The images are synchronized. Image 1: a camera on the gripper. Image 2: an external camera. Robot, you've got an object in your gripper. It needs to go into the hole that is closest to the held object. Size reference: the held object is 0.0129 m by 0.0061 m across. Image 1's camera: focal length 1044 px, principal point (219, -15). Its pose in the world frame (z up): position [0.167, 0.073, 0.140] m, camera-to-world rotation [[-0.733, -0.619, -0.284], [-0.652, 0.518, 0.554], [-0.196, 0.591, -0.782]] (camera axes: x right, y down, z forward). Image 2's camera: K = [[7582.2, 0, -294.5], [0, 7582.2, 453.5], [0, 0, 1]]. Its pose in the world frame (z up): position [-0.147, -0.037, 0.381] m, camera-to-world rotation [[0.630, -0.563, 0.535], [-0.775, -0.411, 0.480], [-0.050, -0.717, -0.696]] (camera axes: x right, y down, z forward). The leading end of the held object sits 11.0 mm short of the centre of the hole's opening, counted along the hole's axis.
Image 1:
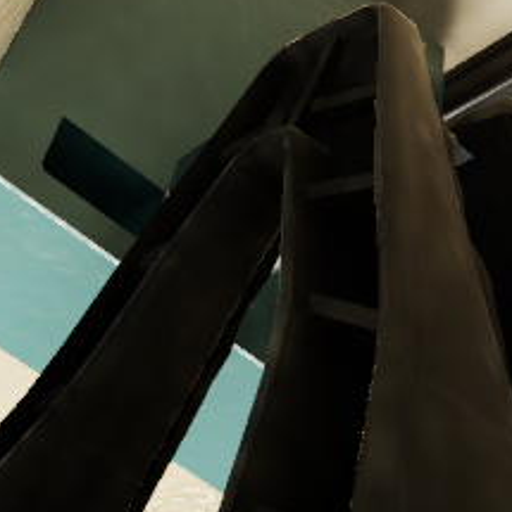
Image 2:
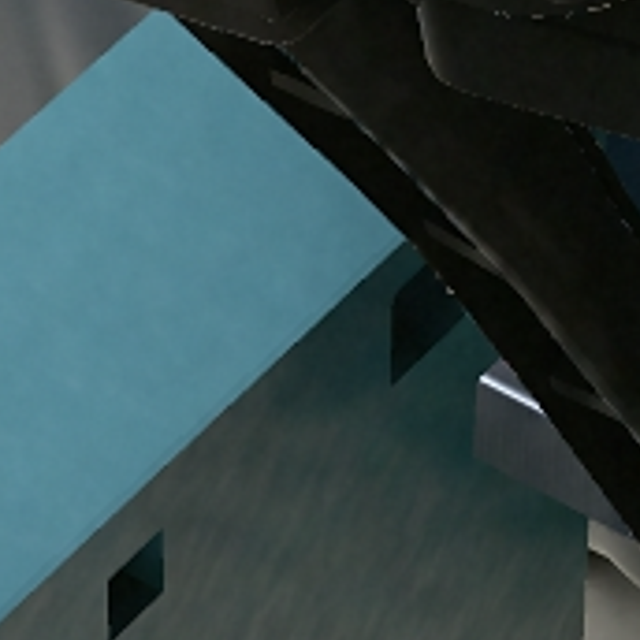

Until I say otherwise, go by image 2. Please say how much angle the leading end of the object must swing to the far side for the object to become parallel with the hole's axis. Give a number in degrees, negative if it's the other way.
0.2
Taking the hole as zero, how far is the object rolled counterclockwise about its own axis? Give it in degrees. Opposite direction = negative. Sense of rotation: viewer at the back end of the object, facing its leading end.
-0.9
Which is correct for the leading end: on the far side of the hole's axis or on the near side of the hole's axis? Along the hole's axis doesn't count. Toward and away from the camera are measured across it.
Near side
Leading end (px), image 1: (220, 220)
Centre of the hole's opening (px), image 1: (105, 180)
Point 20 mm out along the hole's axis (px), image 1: (232, 92)
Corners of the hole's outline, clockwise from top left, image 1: (63, 115), (165, 192), (148, 246), (39, 167)
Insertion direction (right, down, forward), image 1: [-0.65, 0.52, 0.55]
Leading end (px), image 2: (539, 358)
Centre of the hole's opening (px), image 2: (460, 276)
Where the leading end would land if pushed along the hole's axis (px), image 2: (385, 282)
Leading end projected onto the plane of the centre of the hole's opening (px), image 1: (149, 263)
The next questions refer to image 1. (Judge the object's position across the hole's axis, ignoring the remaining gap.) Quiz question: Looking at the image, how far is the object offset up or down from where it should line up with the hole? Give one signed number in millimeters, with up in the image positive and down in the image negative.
-10 mm
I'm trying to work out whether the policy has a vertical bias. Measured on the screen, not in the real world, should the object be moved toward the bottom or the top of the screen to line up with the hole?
Top
